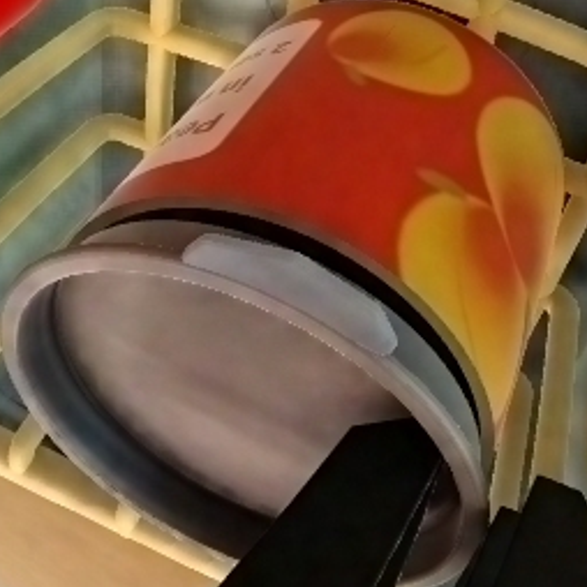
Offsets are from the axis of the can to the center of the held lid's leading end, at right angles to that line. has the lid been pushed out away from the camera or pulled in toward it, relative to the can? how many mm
pulled in toward the camera, 3.8 mm

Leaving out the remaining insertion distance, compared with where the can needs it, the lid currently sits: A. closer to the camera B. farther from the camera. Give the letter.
A

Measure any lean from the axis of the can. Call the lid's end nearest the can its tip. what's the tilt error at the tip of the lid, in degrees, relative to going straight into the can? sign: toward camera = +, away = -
+4°
